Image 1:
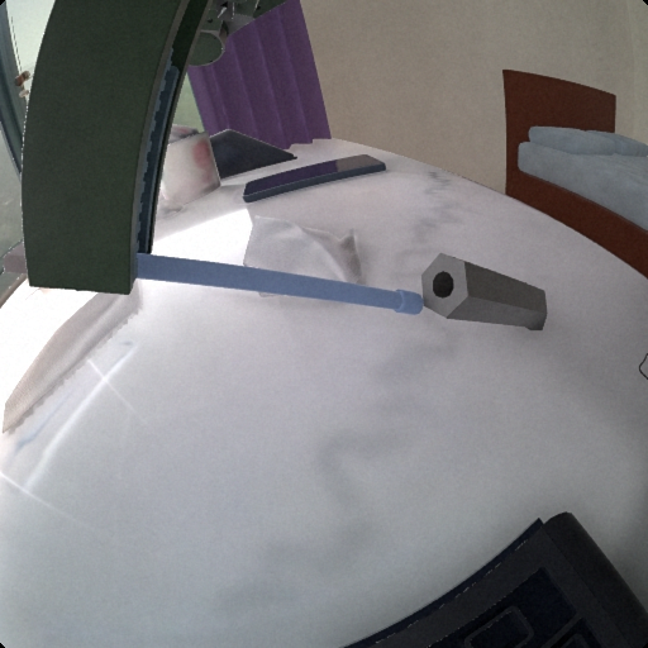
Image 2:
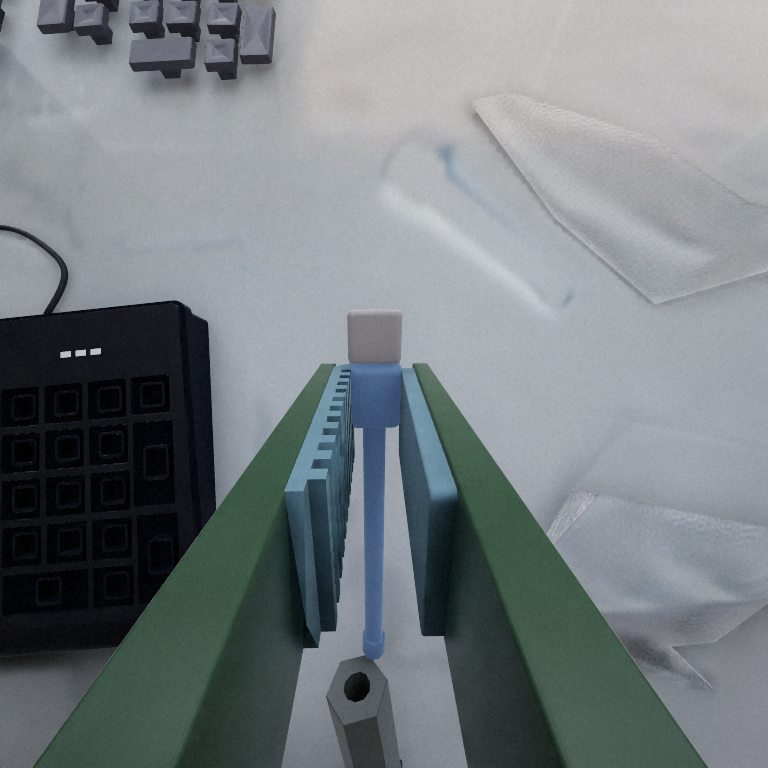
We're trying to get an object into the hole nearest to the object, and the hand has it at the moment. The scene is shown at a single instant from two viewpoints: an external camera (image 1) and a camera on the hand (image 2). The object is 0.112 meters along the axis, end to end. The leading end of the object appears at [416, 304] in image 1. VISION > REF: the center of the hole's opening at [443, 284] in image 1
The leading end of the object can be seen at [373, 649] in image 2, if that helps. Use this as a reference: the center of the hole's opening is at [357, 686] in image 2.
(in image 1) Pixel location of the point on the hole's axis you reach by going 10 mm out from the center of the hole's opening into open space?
[419, 279]
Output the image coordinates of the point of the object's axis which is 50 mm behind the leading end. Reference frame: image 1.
[249, 274]
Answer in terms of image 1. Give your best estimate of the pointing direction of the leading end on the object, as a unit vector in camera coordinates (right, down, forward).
[0.90, 0.11, 0.41]
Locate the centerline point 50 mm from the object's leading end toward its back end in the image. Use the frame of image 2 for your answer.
[371, 535]
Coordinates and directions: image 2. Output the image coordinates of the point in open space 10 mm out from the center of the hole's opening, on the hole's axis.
[352, 666]
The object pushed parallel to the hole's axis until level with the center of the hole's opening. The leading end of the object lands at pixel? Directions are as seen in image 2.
[374, 651]
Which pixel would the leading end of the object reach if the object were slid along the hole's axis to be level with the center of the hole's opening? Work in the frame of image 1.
[418, 304]
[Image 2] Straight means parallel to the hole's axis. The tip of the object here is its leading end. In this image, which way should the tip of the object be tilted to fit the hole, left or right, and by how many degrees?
Right, 5 degrees
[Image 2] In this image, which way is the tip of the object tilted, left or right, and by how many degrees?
Left, 5 degrees
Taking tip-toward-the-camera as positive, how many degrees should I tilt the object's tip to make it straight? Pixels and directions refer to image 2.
2 degrees
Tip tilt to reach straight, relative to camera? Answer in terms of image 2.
2° toward the camera.
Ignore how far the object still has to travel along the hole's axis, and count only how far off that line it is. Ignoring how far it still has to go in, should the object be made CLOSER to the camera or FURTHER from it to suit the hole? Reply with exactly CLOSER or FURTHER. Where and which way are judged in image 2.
CLOSER
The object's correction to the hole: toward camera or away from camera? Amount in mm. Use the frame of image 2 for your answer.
Toward camera, 8.0 mm.
